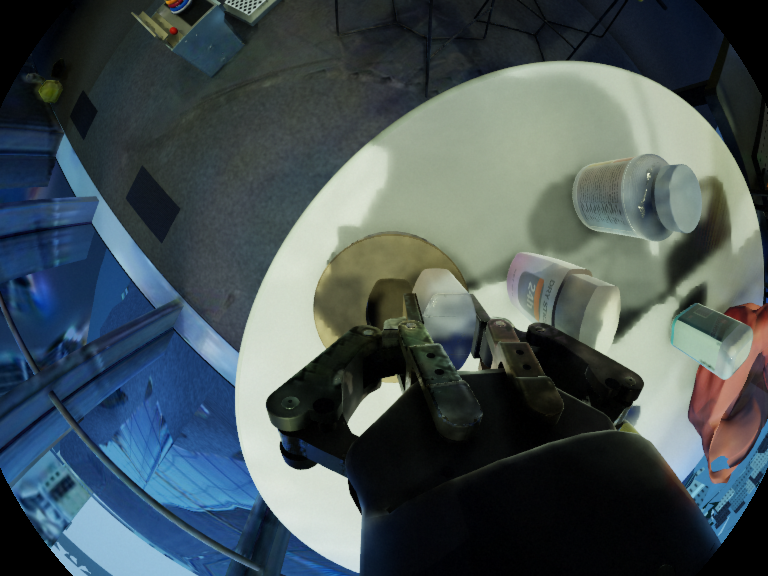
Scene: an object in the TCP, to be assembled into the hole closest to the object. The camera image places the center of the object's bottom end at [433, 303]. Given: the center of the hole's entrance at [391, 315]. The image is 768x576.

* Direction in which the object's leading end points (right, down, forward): [-0.02, -0.35, 0.94]
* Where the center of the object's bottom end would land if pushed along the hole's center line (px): [432, 300]
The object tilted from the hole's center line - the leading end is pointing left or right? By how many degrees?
2 degrees left
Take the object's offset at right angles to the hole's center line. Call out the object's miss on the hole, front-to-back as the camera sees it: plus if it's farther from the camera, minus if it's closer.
-5 mm
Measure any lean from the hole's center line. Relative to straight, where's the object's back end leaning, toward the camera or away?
It's leaning away from the camera.
